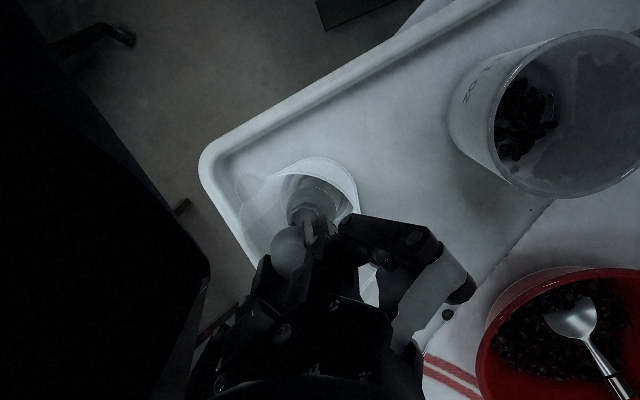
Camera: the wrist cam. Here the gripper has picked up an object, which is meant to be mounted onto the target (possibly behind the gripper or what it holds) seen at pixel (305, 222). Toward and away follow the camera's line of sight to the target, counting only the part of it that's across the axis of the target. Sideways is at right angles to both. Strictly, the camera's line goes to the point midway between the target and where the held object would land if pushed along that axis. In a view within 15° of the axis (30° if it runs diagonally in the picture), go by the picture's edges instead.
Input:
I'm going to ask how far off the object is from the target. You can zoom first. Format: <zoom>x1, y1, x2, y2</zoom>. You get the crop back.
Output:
<zoom>240, 200, 340, 300</zoom>
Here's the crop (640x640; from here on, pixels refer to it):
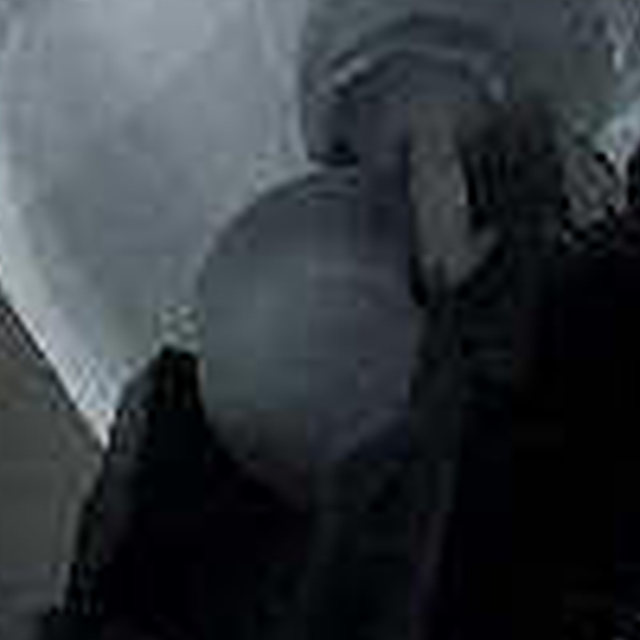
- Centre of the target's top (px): (420, 144)
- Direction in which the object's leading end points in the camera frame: [-0.06, -0.31, 0.95]
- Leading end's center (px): (359, 319)

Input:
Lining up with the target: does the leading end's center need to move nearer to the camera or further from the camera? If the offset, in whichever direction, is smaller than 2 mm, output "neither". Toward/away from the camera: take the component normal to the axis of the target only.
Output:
Nearer
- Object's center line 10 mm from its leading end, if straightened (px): (335, 370)
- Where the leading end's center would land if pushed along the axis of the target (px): (424, 182)

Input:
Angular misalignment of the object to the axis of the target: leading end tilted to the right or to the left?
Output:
Left
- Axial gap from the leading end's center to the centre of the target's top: 33.2 mm
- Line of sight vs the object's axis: 27°
